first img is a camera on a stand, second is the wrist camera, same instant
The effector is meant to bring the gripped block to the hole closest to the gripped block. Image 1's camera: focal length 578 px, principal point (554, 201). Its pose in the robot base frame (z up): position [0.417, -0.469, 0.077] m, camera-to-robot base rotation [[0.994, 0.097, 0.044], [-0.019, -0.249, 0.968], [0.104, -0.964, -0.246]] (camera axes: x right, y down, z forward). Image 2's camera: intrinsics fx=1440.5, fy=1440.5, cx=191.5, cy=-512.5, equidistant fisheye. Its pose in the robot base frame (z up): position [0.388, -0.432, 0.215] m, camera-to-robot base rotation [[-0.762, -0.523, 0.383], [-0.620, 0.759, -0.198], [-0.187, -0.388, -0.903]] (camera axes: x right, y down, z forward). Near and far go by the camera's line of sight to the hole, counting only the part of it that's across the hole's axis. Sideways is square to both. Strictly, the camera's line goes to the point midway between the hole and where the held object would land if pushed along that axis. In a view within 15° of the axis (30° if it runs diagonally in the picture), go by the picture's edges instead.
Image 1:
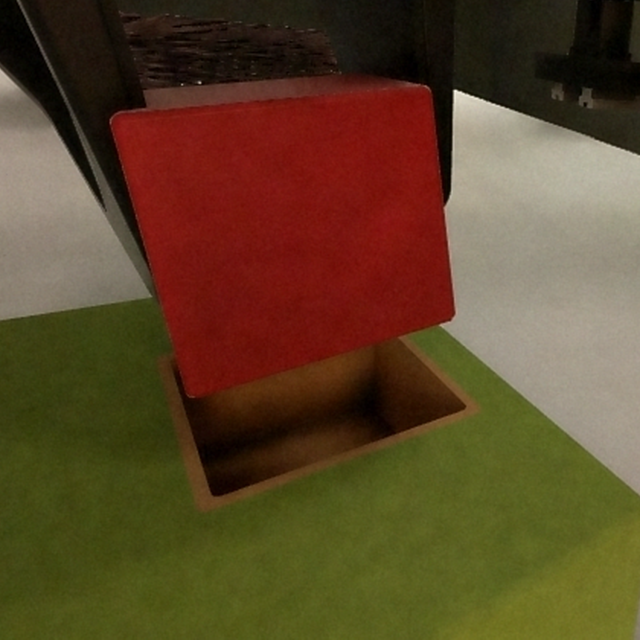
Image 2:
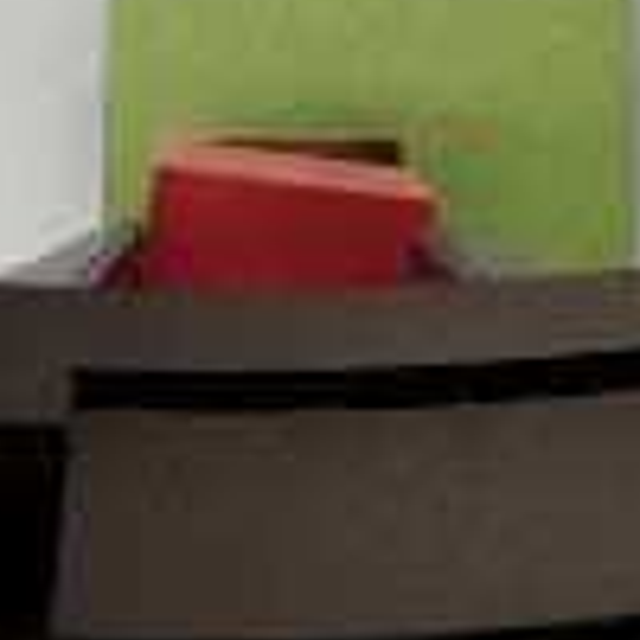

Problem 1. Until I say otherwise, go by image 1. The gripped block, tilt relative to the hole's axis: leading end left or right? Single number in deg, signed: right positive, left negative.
9

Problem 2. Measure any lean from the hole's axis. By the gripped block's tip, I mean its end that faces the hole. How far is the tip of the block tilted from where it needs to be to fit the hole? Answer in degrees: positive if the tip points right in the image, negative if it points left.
+9°

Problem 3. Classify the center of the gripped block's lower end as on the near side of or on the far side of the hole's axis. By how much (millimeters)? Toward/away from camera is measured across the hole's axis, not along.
0.2 mm to the far side

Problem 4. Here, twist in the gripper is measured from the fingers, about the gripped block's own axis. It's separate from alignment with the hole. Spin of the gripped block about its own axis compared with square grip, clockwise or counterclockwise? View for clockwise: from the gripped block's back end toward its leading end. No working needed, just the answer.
clockwise

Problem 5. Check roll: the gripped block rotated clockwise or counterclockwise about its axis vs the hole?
clockwise
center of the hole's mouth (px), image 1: (315, 382)
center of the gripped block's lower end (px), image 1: (314, 307)
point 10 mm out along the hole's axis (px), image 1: (315, 315)
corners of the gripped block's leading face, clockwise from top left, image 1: (188, 294), (389, 249), (458, 321), (187, 404)
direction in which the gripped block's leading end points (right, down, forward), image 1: [0.04, 0.96, 0.29]
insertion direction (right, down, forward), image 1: [-0.10, 0.96, 0.25]
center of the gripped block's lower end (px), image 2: (270, 272)
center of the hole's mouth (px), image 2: (281, 258)
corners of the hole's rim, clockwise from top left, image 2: (166, 138), (401, 139), (399, 375), (162, 369)
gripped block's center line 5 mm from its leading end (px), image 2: (270, 280)
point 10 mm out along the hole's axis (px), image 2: (270, 269)
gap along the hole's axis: 11.1 mm
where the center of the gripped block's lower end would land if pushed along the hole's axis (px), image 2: (282, 260)
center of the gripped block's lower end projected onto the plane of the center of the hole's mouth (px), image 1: (313, 382)

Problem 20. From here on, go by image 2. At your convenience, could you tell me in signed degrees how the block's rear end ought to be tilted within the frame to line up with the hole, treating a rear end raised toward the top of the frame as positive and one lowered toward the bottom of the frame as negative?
+3°

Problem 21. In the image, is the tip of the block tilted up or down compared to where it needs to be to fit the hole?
up
